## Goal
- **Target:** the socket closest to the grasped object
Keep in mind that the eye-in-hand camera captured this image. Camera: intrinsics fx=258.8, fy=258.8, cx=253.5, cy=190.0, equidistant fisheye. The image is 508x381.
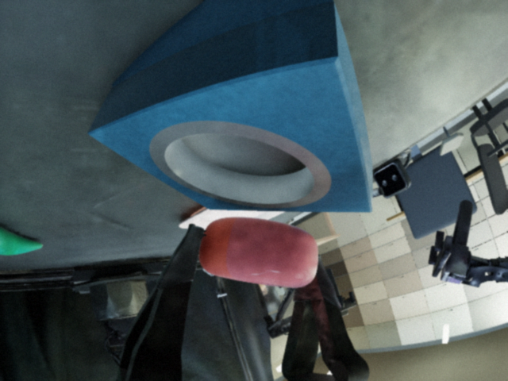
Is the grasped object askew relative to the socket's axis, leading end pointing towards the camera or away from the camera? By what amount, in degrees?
1° away
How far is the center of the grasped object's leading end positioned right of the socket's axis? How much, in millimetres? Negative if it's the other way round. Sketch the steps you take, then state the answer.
Leading end at (262, 230), socket at (237, 176)
Gap along the axis ≈ 14.2 mm
Pushed straight in, it lands at (267, 204)
Its miss has a component of 33.9 px right
Scale that way ≈ 2.12 px/mm
Offset = 33.9 / 2.12 = 16.0 mm
Answer: 16.0
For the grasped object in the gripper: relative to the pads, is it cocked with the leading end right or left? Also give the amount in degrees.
0°
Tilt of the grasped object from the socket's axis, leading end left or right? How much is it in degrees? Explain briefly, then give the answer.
Leading end at (262, 230)
20 mm back along its center line: (256, 269)
If it were straight, that would be at (255, 269)
The difference has a component of 0.7 px right
At about 2.02 px/mm, that's 0.7 / 2.02 = 0.3 mm
Its tail end leans asin(0.3 / 20) = 1° that way, so its leading end points left
Answer: 1° left
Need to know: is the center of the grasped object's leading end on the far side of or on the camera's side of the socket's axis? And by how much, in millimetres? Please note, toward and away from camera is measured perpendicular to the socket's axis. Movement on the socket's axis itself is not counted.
29.1 mm to the far side
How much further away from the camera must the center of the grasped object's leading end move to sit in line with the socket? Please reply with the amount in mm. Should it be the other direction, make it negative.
-29.1
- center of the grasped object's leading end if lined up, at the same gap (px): (230, 208)
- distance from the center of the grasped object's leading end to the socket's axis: 33.2 mm
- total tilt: 1°
